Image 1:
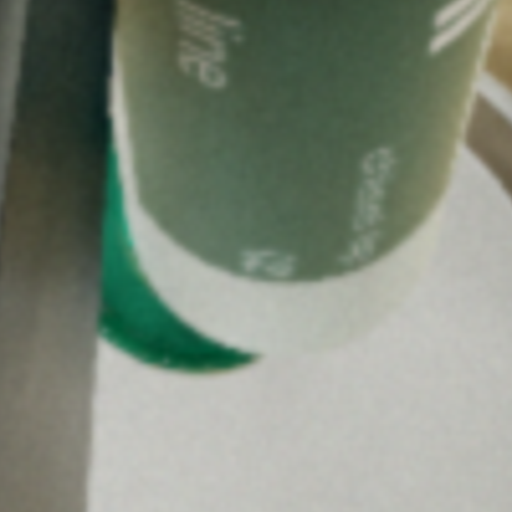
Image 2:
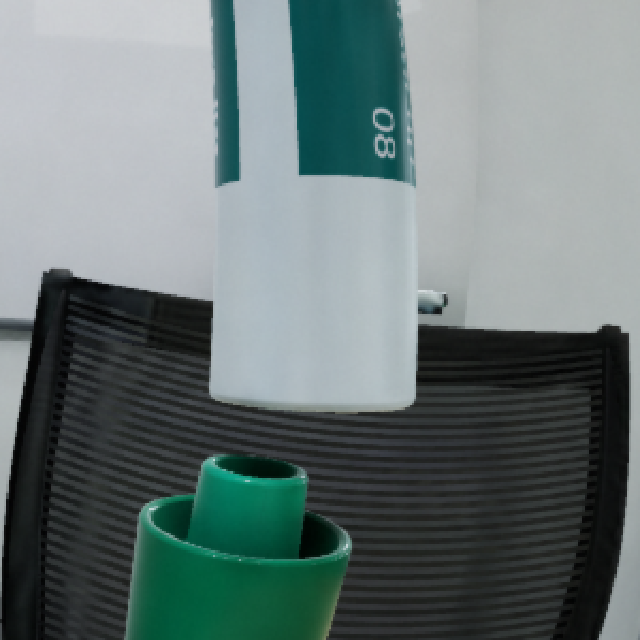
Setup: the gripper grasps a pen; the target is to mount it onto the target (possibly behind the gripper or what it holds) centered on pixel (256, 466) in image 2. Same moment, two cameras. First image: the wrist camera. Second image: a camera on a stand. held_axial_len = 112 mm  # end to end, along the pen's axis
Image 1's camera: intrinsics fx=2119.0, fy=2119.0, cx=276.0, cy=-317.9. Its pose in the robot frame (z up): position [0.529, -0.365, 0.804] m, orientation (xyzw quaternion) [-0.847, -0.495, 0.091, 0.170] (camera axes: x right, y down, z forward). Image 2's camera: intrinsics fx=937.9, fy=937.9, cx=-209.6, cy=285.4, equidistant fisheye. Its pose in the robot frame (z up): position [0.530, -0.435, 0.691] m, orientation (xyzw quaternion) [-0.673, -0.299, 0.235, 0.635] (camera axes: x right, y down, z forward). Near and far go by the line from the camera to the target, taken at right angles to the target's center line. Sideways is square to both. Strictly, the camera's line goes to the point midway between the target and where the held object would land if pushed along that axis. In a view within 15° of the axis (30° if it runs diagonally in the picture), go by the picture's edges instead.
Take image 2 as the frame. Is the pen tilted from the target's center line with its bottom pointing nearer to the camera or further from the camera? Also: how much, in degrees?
4° nearer
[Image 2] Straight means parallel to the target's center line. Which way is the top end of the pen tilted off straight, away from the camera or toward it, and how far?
Away from the camera, 4 degrees
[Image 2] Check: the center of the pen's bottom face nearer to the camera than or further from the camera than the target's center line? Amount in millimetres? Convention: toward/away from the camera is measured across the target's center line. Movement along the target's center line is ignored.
4 mm further
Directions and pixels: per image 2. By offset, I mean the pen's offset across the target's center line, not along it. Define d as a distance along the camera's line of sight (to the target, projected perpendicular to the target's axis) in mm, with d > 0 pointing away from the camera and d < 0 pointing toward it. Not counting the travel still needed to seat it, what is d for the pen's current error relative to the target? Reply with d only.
4
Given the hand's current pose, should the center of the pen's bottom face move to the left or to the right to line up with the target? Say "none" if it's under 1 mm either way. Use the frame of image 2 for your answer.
left
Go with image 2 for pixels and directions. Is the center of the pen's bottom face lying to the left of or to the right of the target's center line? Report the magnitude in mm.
4 mm right
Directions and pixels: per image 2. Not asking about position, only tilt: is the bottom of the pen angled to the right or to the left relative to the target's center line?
right
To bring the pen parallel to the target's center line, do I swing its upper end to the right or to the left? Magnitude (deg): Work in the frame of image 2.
5° right
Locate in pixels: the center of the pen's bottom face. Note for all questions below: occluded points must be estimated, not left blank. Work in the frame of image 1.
x=283, y=198
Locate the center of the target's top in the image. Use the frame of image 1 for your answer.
x=194, y=202
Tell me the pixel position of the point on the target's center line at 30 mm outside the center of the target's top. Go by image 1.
x=180, y=106
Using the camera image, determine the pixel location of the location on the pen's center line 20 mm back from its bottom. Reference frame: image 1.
x=289, y=91
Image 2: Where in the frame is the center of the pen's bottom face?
x=311, y=402
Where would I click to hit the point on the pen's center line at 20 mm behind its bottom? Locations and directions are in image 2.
x=315, y=166
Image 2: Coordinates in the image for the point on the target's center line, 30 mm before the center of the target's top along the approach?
x=290, y=100
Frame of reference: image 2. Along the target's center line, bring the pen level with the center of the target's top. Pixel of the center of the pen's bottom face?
x=302, y=463
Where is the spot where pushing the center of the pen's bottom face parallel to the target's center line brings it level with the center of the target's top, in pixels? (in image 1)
x=282, y=212
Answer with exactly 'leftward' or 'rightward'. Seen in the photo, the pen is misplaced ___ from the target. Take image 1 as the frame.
rightward
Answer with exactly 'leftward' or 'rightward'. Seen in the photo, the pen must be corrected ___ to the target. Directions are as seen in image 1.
leftward
